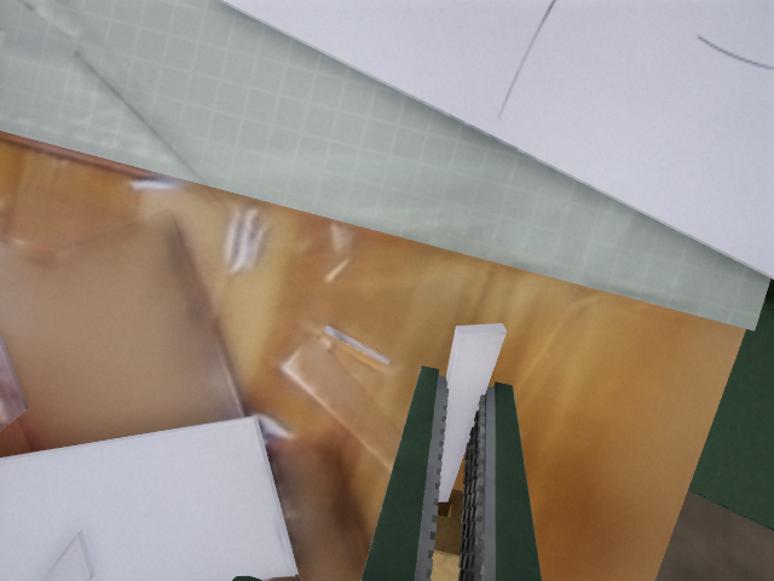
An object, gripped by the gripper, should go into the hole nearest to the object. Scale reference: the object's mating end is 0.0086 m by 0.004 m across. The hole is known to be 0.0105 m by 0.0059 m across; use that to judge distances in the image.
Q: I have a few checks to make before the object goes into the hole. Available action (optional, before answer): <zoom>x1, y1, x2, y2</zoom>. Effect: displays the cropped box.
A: <zoom>350, 390, 500, 540</zoom>
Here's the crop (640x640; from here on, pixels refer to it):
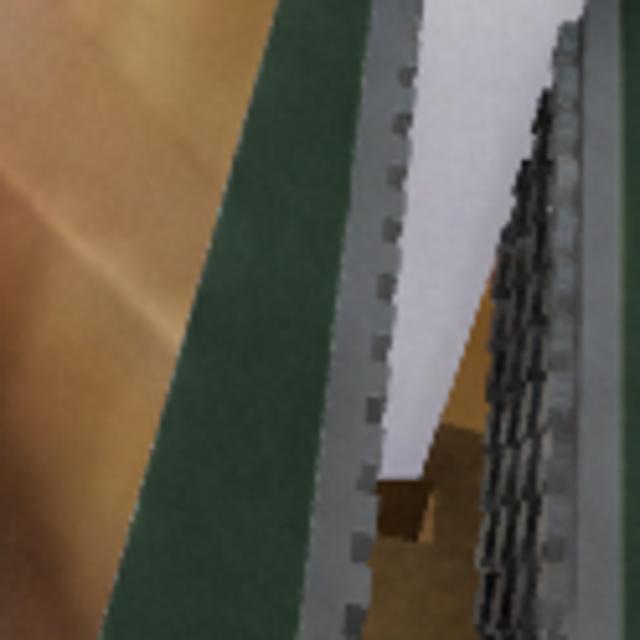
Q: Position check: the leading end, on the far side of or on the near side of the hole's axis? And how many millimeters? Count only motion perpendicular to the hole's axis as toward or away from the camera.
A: 2.5 mm to the far side
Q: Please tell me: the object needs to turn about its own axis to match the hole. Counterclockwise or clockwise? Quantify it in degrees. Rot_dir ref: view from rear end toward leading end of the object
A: 13.7° clockwise
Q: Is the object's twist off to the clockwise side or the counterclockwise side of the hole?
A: counterclockwise
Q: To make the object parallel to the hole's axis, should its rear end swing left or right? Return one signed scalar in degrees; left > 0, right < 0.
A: -1.0
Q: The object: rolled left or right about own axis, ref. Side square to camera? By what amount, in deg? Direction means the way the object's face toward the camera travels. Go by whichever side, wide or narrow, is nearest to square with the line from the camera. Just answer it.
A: 20.5° right
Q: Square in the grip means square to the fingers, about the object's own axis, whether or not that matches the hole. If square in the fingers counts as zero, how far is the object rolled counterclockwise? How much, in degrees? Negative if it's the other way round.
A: 13.6
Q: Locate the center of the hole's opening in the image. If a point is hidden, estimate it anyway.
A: (355, 494)
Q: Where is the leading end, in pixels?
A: (366, 459)
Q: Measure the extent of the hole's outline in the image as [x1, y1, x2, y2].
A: [272, 444, 435, 546]
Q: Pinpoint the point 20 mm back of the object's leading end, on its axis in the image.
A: (428, 222)
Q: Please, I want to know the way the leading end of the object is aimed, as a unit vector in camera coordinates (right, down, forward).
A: [-0.16, 0.88, 0.44]
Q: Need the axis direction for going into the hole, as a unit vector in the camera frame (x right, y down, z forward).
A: [-0.18, 0.88, 0.45]
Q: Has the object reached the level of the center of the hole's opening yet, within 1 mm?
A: Yes
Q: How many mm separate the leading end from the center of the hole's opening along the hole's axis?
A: 0.8 mm
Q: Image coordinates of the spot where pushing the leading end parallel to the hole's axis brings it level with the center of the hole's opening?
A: (363, 468)
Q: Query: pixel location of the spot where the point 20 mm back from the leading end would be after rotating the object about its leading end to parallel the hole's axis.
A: (433, 224)
